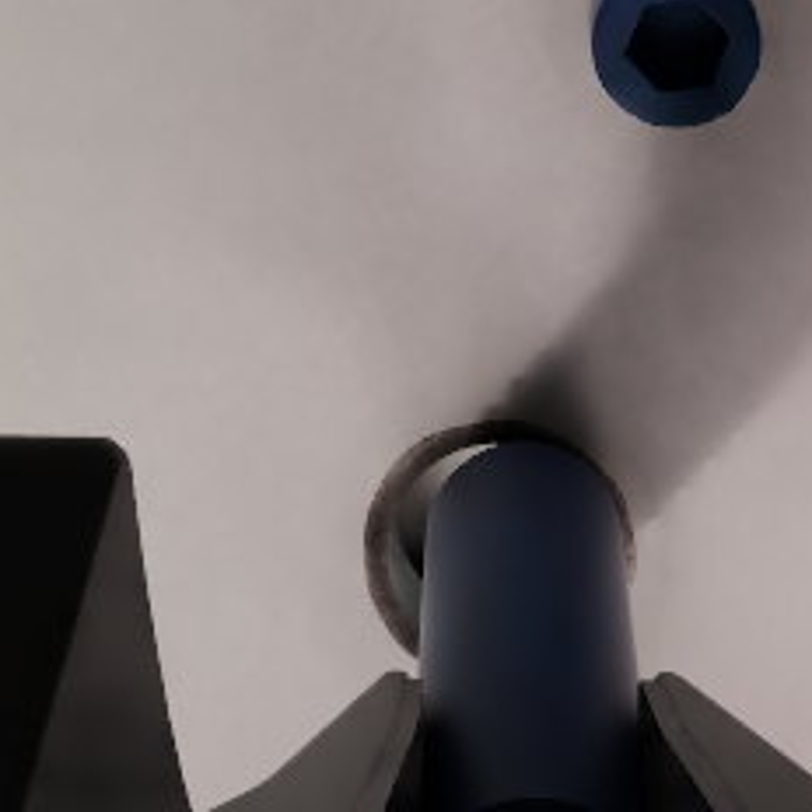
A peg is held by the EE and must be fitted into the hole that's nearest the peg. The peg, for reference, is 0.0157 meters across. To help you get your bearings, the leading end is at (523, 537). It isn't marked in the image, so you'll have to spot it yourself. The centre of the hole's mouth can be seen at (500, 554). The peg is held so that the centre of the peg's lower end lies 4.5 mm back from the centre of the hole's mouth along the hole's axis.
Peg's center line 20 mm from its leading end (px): (527, 670)
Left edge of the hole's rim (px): (387, 552)
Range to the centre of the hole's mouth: 20.2 cm
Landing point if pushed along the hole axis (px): (523, 510)
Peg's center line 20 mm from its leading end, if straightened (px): (524, 676)
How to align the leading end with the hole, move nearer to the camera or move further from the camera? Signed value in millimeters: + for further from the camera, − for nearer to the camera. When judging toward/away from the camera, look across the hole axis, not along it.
3.7
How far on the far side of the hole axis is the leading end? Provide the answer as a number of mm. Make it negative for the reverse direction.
-3.7
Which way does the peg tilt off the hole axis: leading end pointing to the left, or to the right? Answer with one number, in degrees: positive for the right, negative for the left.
-1
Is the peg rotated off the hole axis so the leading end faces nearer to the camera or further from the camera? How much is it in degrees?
1° further
